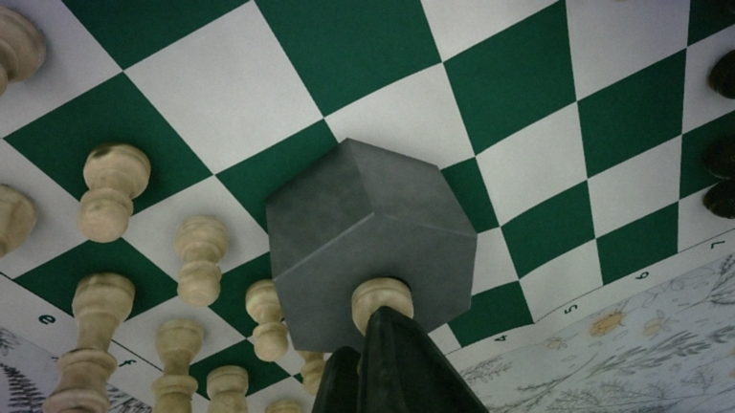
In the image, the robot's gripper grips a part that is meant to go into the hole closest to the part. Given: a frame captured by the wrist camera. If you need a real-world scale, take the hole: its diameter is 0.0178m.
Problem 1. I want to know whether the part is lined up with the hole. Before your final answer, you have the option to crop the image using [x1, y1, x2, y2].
[290, 230, 420, 360]
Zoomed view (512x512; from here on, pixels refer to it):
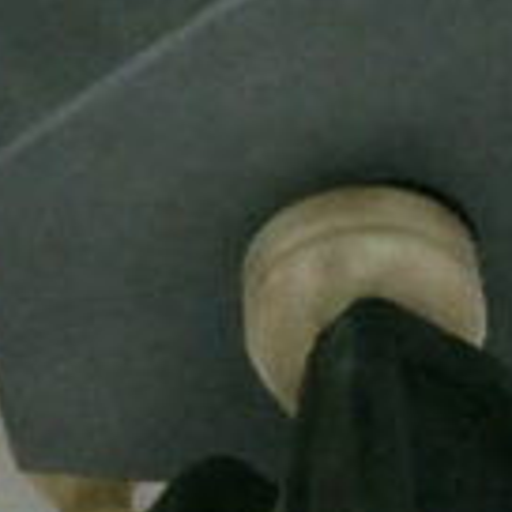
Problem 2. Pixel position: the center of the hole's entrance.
(360, 263)
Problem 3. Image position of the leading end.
(359, 267)
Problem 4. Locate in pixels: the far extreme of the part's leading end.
(381, 344)
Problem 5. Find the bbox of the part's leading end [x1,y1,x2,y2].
[243, 182, 475, 346]
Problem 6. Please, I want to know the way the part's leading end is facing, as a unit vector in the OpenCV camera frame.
[-0.05, -0.57, 0.82]
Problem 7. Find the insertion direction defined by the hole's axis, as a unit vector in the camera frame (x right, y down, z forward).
[-0.22, -0.63, 0.75]
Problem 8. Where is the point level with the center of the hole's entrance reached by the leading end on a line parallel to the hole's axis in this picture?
(352, 243)
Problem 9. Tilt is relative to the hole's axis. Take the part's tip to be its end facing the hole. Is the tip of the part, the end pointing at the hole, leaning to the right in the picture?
Yes
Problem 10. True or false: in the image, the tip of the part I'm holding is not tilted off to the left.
True
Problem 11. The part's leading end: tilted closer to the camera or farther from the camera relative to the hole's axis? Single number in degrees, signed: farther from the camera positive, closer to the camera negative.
7
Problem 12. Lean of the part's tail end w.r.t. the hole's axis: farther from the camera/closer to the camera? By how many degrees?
7° closer
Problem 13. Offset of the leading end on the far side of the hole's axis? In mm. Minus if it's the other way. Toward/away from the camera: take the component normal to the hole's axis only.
-2.5
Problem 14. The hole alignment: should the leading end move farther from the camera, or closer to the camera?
farther
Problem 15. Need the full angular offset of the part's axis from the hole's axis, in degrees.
11
